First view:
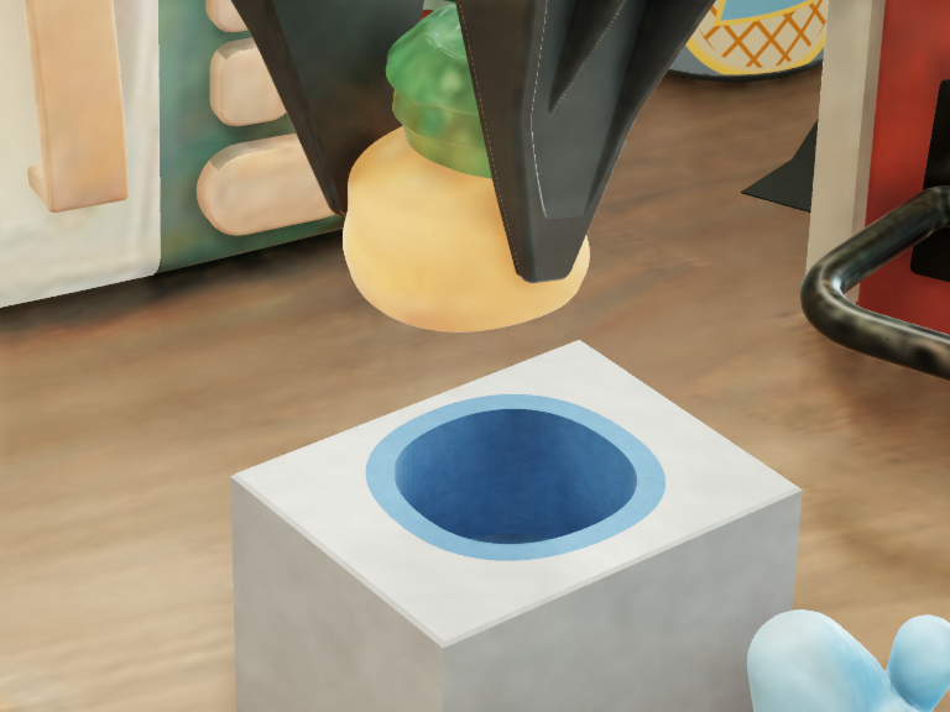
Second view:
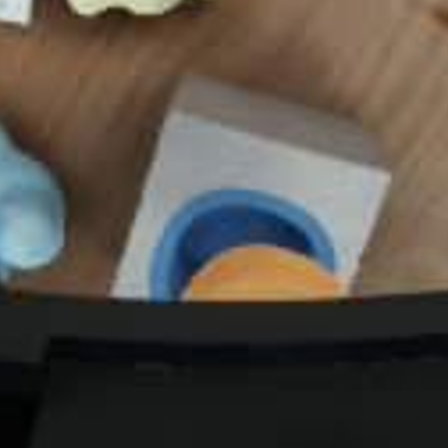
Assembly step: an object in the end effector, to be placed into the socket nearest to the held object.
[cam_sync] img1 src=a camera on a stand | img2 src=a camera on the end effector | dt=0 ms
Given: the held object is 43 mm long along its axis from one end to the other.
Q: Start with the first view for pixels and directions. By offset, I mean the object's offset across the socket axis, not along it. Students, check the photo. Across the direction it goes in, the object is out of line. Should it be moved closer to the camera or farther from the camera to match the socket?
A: Farther
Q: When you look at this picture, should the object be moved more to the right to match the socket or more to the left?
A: right
